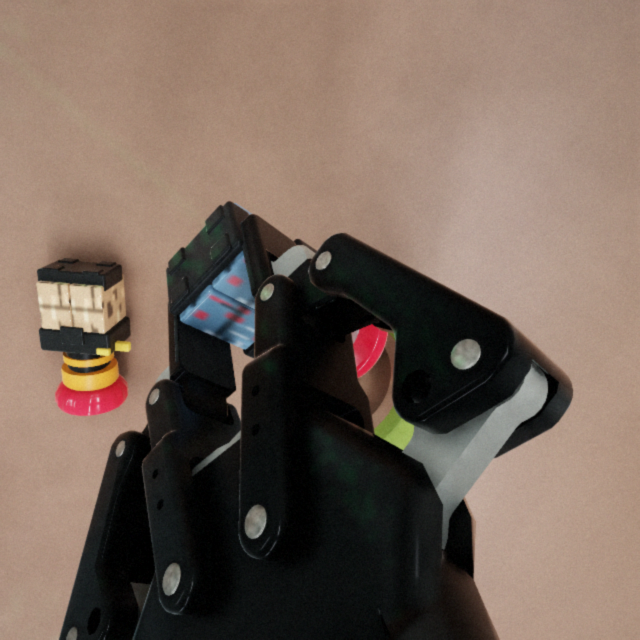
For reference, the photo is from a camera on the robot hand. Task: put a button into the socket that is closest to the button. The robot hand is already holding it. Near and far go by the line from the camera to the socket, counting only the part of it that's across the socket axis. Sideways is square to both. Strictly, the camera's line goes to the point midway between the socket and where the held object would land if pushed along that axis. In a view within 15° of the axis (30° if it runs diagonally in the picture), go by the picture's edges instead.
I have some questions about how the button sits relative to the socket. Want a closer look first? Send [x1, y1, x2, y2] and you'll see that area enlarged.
[140, 150, 530, 540]
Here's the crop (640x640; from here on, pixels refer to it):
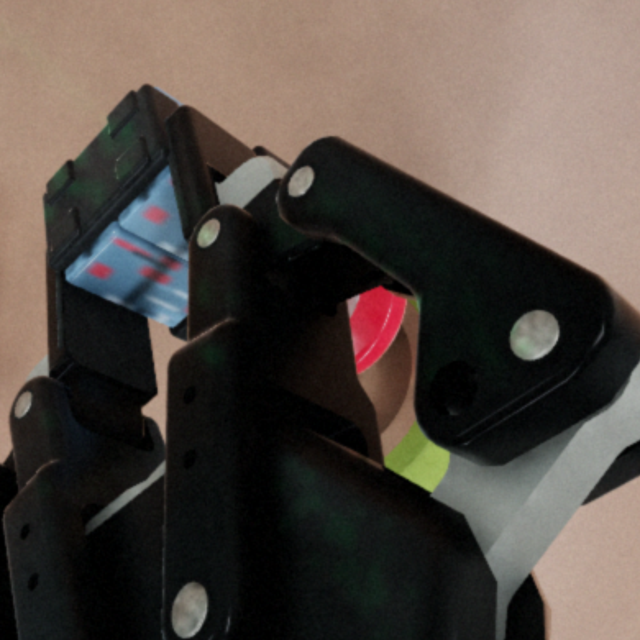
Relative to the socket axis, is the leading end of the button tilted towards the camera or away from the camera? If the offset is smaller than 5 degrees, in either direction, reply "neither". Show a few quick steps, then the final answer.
If it were straight, the button would be seen about 39° from end-on
It's seen about 46° from end-on
Its rear end leans 46 - 39 = 7° away from the camera, so its leading end points towards the camera
Answer: towards
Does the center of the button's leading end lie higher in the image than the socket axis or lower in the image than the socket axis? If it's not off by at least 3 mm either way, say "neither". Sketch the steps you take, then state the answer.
Leading end at (351,312), socket at (339,375)
Gap along the axis ≈ 9.4 mm
Pushed straight in, it lands at (370,324)
Its miss has a component of 59.1 px up in the image
Scale that way ≈ 3.73 px/mm
Offset = 59.1 / 3.73 = 15.8 mm
Answer: higher
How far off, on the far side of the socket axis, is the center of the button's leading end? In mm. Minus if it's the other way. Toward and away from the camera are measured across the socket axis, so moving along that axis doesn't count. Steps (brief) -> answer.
Leading end at (351,312), socket at (339,375)
Gap along the axis ≈ 9.4 mm
Pushed straight in, it lands at (370,324)
Its miss has a component of 0.3 px towards the camera
Scale that way ≈ 2.96 px/mm
Offset = 0.3 / 2.96 = 0.1 mm
Answer: -0.1
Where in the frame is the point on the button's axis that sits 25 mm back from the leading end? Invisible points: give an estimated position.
(286,277)
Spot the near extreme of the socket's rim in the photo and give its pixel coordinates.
(397,413)
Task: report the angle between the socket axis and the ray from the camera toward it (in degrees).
38
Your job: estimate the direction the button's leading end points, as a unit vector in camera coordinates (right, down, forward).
[0.67, 0.37, 0.64]
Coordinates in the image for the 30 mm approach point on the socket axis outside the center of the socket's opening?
(272,338)
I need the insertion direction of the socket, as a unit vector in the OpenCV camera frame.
[0.58, 0.38, 0.72]
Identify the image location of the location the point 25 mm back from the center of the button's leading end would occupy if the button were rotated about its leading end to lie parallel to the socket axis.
(295,276)
